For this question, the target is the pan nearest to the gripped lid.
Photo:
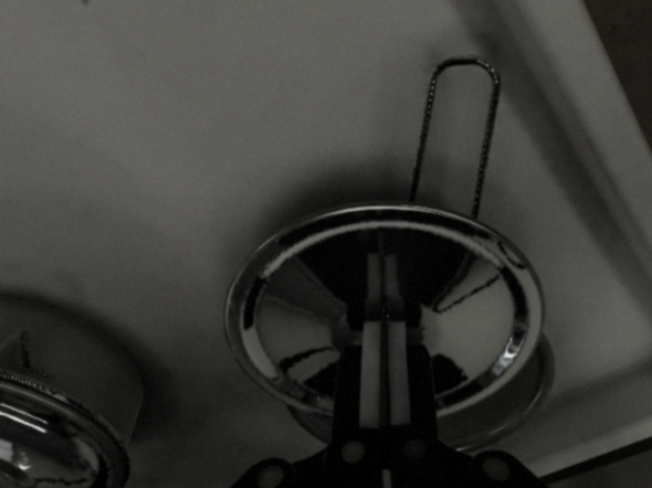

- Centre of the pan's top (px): (419, 389)
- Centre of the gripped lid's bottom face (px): (386, 328)
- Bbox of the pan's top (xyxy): [280, 289, 555, 462]
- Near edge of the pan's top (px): (415, 289)
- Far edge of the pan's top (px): (421, 462)
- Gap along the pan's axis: 2 mm
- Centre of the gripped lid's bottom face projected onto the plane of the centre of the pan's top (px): (386, 323)
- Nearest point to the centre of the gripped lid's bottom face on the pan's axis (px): (419, 393)
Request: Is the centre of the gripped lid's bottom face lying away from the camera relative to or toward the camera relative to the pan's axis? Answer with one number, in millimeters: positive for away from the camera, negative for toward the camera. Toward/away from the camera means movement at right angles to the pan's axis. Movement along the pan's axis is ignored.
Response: -35
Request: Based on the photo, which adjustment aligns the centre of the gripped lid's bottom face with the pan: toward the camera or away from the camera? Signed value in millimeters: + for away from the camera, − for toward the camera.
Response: 35
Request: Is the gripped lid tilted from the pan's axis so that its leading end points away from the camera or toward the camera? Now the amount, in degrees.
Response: Toward, 1°
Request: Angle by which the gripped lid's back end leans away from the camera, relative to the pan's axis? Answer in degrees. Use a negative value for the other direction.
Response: 1
